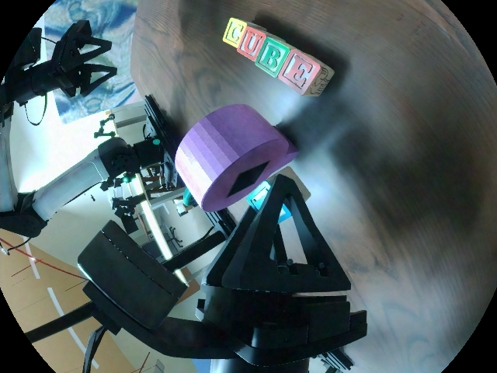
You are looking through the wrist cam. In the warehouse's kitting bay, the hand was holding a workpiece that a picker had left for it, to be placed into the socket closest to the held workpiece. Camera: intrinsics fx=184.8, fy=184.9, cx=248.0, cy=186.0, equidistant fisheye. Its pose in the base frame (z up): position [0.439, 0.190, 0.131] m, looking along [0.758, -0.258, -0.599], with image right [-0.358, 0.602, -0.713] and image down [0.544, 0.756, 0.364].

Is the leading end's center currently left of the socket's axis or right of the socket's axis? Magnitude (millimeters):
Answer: right, 10.5 mm
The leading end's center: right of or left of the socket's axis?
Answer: right
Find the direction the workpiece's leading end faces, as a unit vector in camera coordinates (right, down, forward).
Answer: [-0.60, -0.79, 0.13]
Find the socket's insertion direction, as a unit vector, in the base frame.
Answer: [0.00, -1.00, 0.00]
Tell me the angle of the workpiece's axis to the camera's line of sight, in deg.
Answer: 85 degrees
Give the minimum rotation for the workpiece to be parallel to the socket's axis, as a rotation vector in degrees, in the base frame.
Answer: [4, 0, 7]
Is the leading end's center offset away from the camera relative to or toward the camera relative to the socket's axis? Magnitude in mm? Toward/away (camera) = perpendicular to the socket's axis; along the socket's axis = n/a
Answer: Unclear from this view: probably between 9.0 mm toward and 3.0 mm away. A closer look or another angle would help.
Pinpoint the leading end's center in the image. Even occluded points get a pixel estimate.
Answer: (266, 181)
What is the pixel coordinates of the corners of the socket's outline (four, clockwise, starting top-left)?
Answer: (239, 174), (268, 161), (253, 183), (227, 196)
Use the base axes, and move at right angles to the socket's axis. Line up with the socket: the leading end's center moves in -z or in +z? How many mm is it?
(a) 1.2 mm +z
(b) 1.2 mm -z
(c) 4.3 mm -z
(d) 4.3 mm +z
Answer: d
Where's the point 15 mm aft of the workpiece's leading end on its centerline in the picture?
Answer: (279, 197)
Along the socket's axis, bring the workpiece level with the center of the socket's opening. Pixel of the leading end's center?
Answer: (256, 169)
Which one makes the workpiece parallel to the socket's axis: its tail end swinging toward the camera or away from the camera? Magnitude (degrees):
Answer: toward, 8 degrees
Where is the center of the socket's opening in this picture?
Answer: (247, 179)
